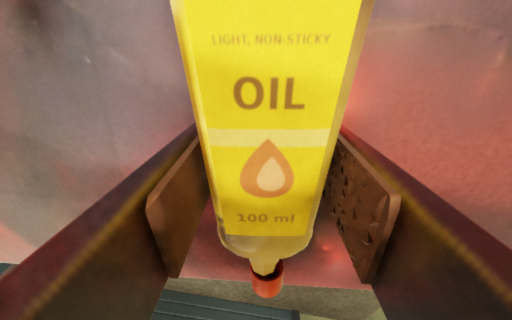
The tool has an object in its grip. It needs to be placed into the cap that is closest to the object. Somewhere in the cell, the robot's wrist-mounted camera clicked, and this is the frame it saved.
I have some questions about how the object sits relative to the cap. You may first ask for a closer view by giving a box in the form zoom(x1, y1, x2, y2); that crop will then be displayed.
zoom(200, 150, 340, 290)
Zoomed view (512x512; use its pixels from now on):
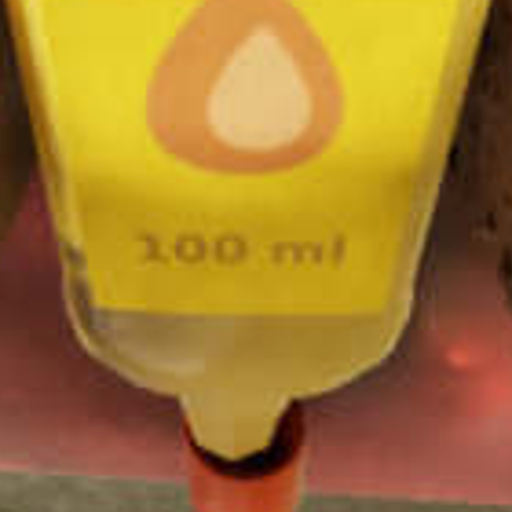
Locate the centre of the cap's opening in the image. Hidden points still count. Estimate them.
(244, 420)
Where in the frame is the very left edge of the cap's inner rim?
(191, 418)
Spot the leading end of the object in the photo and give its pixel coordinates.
(232, 409)
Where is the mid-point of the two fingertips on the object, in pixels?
(240, 14)
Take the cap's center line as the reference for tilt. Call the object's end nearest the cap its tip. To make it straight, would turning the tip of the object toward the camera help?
Yes
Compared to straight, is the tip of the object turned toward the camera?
No
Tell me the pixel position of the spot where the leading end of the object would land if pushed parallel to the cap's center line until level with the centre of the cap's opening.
(232, 419)
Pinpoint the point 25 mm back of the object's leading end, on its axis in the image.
(234, 326)
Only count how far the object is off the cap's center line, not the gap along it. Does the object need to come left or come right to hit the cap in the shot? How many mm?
Right, 2.0 mm
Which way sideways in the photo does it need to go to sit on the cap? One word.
right
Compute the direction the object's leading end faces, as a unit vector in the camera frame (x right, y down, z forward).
[0.01, 0.77, 0.63]
